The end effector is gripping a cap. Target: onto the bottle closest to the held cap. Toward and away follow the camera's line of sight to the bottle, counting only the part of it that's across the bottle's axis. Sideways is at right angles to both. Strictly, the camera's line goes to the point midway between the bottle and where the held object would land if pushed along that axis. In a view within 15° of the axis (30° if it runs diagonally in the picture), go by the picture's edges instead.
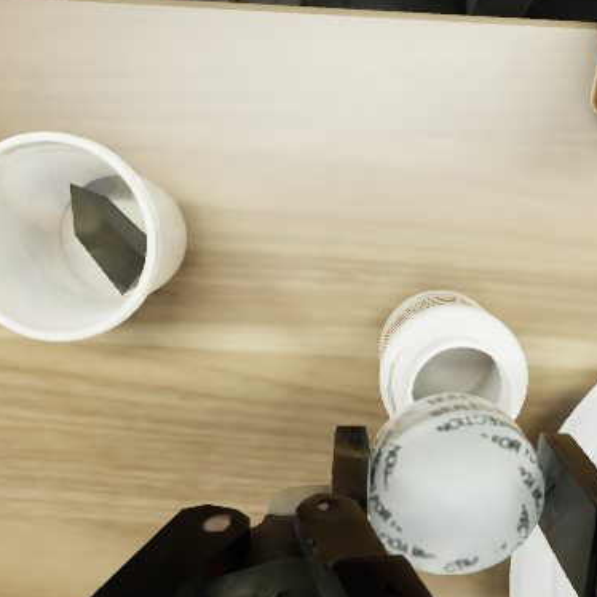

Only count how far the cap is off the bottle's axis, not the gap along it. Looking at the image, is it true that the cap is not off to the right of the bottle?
Yes
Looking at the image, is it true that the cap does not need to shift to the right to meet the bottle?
No
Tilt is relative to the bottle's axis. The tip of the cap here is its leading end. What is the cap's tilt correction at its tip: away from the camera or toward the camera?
The tip needs 8° away from the camera.
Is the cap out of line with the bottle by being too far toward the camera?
No
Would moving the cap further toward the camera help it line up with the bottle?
Yes
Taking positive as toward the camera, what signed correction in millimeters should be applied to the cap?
+6.9 mm
